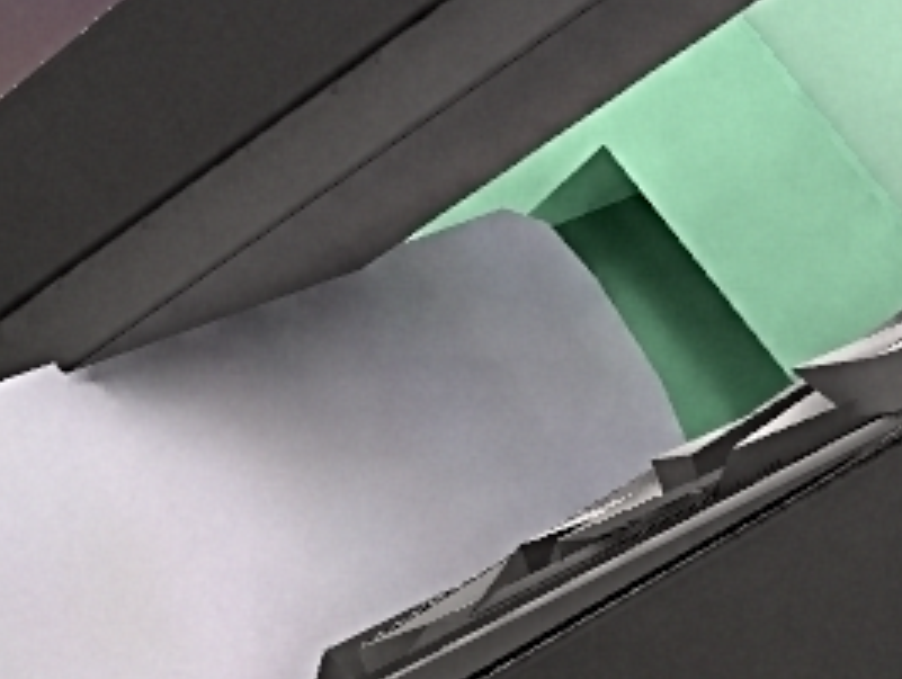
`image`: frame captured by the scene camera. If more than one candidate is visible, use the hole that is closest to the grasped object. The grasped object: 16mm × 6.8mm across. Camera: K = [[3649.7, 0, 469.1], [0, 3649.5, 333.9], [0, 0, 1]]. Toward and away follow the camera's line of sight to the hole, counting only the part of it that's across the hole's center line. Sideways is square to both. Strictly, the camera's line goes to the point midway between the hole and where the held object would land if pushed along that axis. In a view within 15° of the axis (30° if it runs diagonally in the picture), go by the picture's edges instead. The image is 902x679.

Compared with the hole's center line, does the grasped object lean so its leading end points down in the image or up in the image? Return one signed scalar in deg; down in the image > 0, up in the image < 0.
0
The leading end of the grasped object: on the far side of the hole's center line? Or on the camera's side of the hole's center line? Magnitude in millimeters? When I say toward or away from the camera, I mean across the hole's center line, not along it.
0 mm
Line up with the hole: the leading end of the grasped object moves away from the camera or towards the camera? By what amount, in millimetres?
0 mm
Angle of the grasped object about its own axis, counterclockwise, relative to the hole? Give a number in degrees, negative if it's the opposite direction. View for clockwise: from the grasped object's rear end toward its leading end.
-7
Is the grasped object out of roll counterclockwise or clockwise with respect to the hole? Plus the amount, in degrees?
7° clockwise
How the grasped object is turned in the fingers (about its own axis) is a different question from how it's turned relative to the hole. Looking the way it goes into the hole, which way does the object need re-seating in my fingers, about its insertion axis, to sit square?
Clockwise
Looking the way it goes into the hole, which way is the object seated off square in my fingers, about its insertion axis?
Counterclockwise
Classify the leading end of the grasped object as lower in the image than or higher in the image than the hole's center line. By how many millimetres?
0 mm
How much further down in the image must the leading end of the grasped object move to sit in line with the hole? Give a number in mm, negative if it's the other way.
0
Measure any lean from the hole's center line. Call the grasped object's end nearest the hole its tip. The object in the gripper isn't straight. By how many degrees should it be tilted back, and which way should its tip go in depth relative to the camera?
3°, tip toward the camera
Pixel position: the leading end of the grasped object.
(576, 362)
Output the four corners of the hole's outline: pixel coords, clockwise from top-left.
(486, 252), (604, 144), (824, 421), (700, 524)
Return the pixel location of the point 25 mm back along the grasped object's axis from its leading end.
(364, 461)
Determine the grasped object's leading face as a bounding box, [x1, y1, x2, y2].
[457, 218, 698, 506]
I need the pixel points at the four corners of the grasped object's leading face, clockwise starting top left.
(457, 288), (558, 218), (698, 439), (594, 506)
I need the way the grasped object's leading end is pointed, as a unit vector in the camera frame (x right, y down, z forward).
[0.40, -0.17, 0.90]
